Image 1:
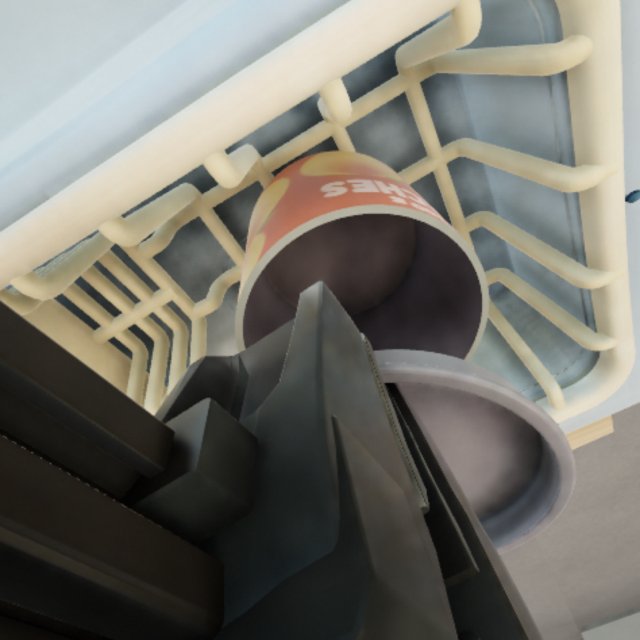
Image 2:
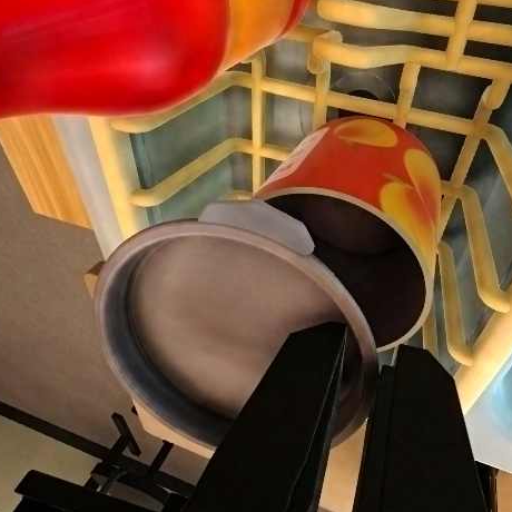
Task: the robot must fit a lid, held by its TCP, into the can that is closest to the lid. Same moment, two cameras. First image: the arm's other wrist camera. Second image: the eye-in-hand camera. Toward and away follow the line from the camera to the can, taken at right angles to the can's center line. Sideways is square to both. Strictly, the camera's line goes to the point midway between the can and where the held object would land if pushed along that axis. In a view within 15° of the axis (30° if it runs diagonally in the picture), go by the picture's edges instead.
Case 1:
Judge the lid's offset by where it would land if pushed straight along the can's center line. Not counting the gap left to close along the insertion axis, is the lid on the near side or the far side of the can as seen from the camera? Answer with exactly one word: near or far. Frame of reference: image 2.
near

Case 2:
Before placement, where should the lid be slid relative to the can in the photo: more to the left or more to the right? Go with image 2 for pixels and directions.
It should be slid more to the right.

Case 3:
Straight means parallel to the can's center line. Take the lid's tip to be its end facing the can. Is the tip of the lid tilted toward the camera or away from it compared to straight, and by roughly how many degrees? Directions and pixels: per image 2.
Away from the camera, 14°
